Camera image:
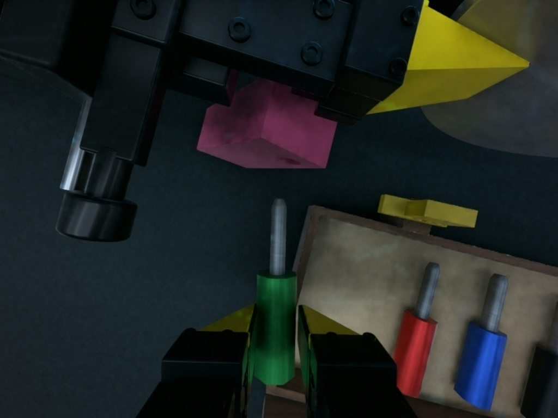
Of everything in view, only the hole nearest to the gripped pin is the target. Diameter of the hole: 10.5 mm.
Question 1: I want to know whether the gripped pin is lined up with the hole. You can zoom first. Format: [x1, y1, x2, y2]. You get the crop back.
[200, 120, 360, 280]
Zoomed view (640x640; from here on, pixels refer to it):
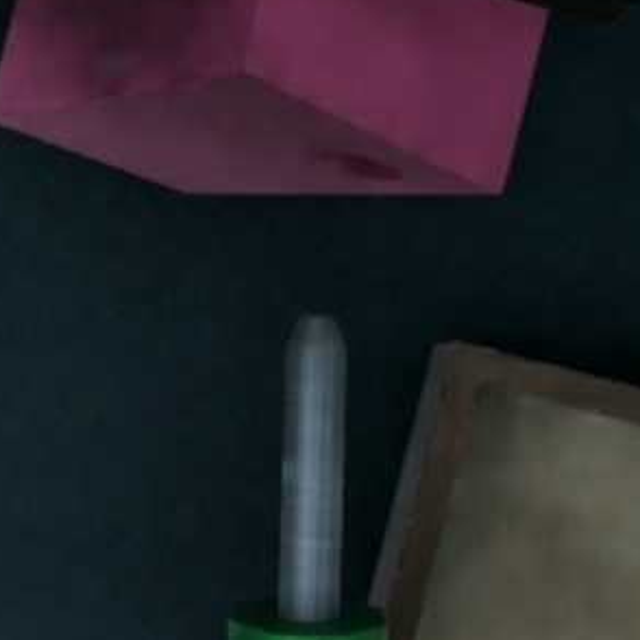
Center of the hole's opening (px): [358, 166]
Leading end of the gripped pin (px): [317, 315]
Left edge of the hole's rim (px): [314, 155]
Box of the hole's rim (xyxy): [315, 151, 402, 180]
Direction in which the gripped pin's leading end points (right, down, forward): [0.03, -1.00, 0.03]
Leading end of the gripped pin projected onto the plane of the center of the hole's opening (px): [354, 170]
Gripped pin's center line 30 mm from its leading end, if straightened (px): [253, 561]
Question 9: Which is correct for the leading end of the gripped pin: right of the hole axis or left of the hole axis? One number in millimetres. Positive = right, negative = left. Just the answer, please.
-0.4
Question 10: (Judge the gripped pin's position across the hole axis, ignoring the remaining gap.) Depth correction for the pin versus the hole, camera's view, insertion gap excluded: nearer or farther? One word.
nearer
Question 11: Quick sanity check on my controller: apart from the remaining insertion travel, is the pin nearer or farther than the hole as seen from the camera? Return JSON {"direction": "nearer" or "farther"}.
{"direction": "farther"}
